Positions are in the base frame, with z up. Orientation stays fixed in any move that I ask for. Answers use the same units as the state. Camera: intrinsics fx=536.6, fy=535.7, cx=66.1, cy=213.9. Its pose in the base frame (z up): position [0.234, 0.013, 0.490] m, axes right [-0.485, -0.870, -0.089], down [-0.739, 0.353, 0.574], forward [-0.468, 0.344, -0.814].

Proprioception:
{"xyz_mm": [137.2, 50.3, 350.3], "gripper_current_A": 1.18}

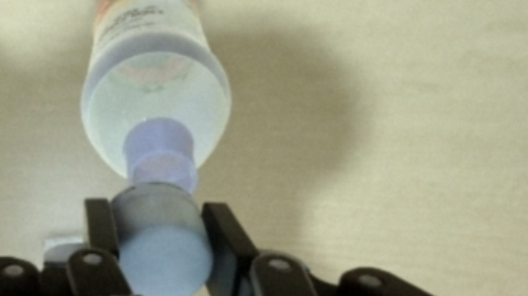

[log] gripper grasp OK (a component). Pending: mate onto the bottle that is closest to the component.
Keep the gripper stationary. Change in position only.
[0.0, 0.0, 0.0]
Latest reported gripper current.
1.18 A
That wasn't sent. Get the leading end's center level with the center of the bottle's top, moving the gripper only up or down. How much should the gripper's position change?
[0.0, 0.0, -25.2]
